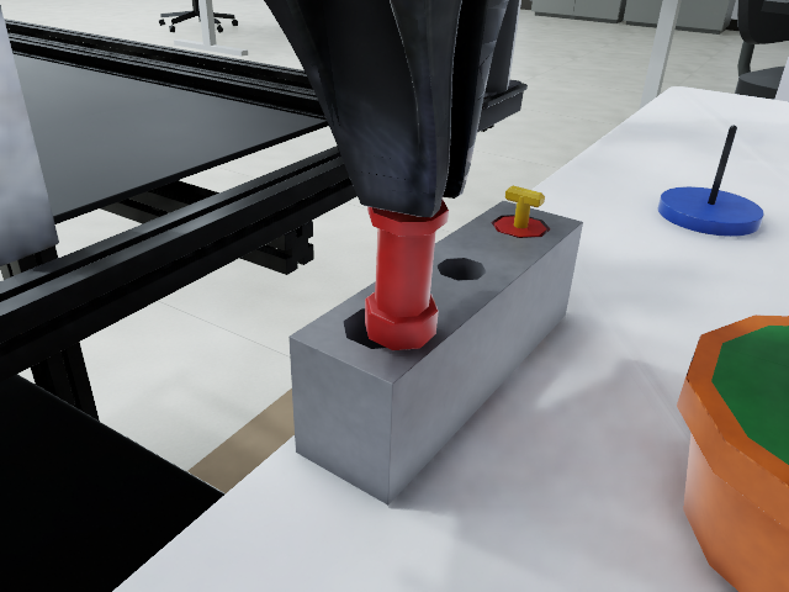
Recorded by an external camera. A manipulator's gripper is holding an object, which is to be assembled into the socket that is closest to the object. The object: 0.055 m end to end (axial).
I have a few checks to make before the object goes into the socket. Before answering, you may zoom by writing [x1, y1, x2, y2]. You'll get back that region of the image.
[300, 170, 570, 440]
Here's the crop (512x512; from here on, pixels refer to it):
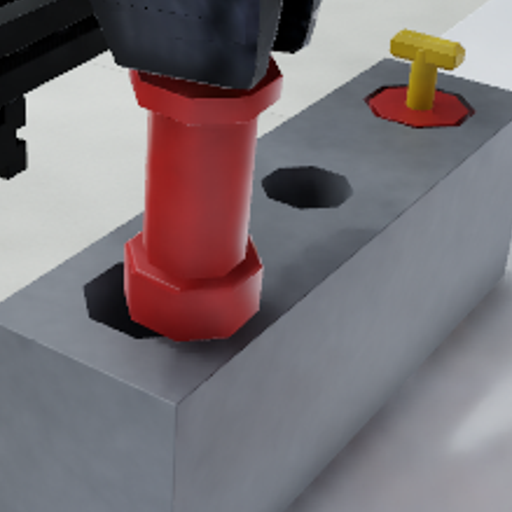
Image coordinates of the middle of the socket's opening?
(155, 297)
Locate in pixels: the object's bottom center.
(190, 303)
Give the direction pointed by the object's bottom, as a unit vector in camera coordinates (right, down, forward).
[-0.05, 0.82, 0.57]
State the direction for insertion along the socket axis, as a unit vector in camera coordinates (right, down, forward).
[-0.03, 0.86, 0.50]
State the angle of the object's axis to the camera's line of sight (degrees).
52.3
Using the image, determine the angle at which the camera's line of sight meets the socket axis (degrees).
57.2
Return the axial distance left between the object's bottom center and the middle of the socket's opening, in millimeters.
1
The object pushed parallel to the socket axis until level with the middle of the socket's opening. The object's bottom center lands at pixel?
(189, 311)
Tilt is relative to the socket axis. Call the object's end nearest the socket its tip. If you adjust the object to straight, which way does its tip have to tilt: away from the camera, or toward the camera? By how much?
Toward the camera, 4.7 degrees
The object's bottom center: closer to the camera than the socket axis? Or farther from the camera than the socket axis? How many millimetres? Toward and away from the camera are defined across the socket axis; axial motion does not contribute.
4 mm closer
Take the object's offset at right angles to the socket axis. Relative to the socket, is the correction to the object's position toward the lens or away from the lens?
Away from the lens
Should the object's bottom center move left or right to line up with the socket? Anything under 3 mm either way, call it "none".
Left
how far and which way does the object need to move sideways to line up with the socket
5 mm left
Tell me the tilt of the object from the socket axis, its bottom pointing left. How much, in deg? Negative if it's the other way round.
1.0
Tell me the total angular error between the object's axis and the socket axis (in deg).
4.8
